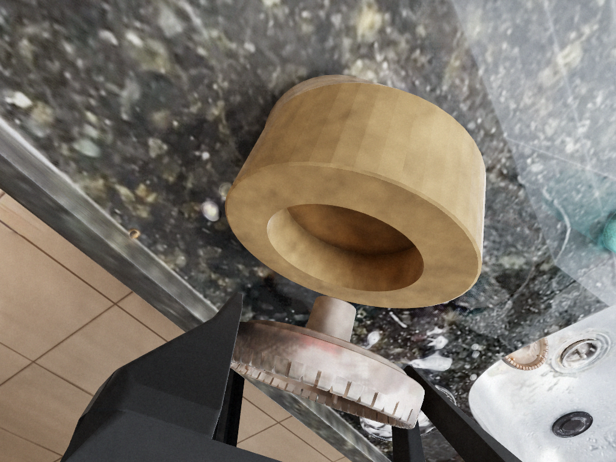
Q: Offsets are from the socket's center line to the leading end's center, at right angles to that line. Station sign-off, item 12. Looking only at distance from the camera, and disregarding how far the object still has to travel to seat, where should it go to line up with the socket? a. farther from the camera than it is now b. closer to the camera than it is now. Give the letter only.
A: b
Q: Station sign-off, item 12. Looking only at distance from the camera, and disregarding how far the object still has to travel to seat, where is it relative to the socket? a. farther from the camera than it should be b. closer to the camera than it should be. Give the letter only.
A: a
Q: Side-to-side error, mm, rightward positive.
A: 4.3 mm
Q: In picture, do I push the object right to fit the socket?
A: No
